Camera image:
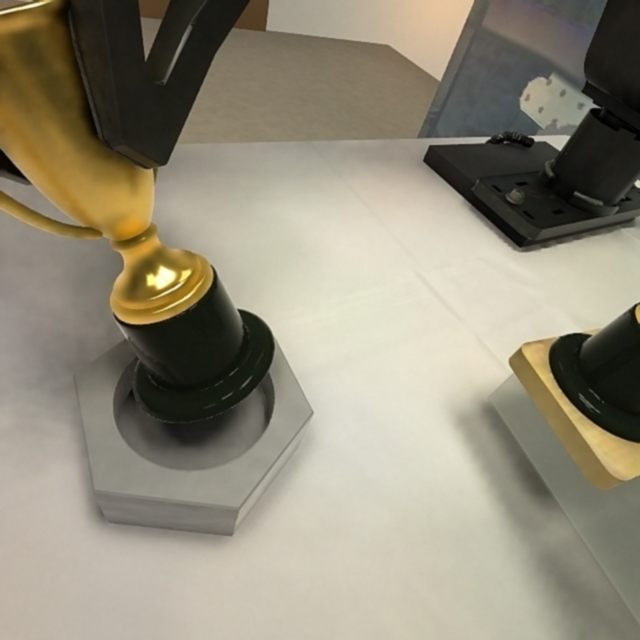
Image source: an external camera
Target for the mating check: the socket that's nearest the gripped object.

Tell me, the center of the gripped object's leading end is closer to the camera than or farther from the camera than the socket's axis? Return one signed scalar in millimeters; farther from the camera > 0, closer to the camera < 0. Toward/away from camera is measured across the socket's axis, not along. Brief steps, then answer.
Lower end at [205, 360], socket at [198, 393]
Gap along the axis ≈ 11.5 mm
Pushed straight in, it lands at [204, 379]
Its miss has a component of 14.5 px farther from the camera
Scale that way ≈ 2.47 px/mm
Offset = 14.5 / 2.47 = 5.9 mm
Final answer: 5.9
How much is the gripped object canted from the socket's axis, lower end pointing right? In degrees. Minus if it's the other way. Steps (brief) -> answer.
Lower end at [205, 360]
50 mm back along its center line: [131, 231]
If it were straight, that would be at [210, 244]
The difference has a component of 82.4 px left
At about 4.28 px/mm, that's 82.4 / 4.28 = 19.3 mm
Its back end leans asin(19.3 / 50) = 23° that way, so its lower end points right
Final answer: 23
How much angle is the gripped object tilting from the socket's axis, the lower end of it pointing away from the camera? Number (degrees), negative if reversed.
-10
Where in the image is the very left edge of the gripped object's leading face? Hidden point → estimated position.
[135, 380]
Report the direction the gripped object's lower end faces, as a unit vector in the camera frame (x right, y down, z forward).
[0.18, 0.72, 0.67]
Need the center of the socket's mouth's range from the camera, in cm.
14.8 cm
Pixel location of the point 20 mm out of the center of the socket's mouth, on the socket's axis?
[199, 360]
